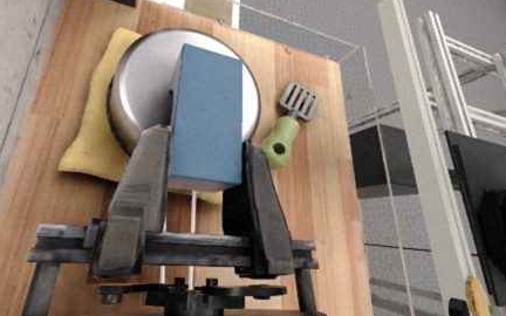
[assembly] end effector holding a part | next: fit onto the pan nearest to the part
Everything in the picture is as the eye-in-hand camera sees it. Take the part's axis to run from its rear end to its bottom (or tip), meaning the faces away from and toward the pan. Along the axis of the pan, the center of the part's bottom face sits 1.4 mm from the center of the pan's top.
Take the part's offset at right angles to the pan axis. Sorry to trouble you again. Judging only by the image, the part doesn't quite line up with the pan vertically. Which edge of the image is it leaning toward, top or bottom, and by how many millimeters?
Bottom, 28.4 mm

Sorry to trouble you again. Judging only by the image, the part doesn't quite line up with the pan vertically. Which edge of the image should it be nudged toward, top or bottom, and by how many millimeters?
Top, 28.4 mm

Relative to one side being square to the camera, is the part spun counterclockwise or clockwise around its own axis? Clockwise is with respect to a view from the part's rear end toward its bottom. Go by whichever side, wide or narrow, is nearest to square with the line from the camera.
Counterclockwise

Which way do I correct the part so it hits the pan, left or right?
right
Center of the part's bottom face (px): [191, 133]
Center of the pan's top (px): [196, 88]
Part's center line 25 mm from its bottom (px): [207, 113]
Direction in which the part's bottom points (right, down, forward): [-0.33, 0.29, 0.90]
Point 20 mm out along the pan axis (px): [207, 68]
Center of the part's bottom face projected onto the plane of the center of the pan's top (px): [191, 133]
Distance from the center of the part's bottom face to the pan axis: 28.5 mm
